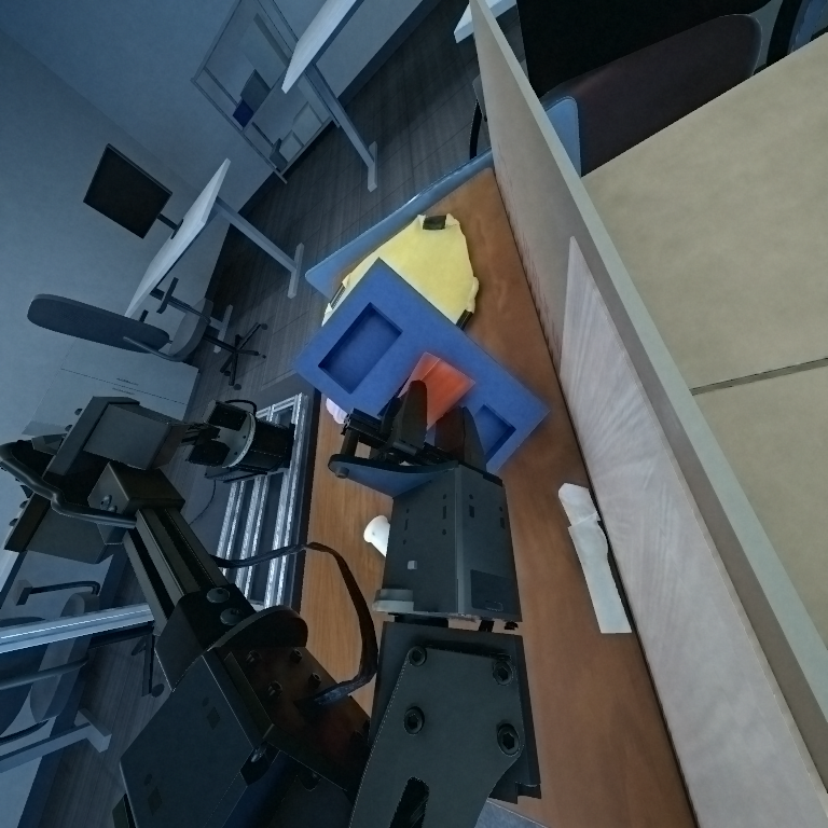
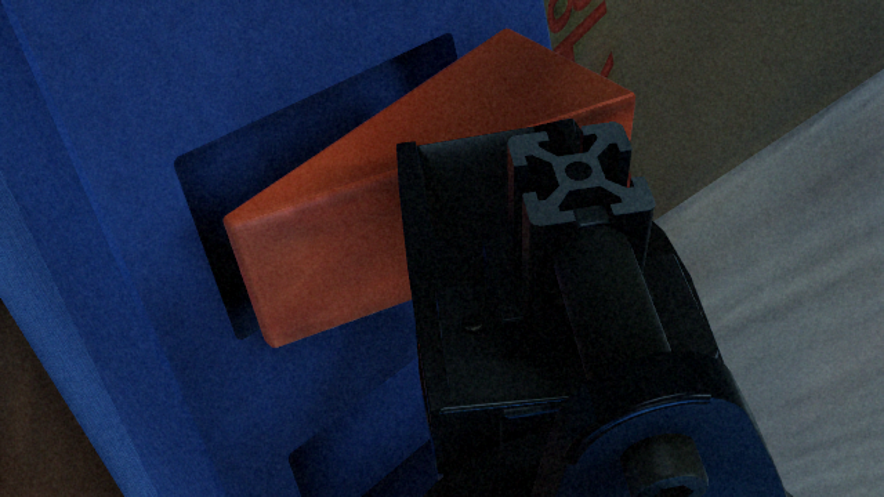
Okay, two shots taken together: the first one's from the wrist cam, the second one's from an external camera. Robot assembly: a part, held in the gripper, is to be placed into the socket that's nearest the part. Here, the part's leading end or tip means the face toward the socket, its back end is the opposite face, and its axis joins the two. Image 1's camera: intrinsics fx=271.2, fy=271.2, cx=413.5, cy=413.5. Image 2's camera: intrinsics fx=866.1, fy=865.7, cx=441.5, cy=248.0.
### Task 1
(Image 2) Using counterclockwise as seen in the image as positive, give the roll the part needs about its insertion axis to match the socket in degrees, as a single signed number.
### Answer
-10.1
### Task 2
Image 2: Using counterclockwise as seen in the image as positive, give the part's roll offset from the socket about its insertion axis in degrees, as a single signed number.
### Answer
10.1
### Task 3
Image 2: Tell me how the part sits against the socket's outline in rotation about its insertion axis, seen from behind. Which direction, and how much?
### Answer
Counterclockwise, 10.1 degrees
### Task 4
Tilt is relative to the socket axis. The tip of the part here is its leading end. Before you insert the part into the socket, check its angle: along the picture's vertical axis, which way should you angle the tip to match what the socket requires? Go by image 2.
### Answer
Down
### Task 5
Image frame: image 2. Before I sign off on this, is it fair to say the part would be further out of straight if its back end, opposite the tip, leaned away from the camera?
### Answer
Yes
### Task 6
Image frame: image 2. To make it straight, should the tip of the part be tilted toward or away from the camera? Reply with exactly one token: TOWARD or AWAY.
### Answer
AWAY
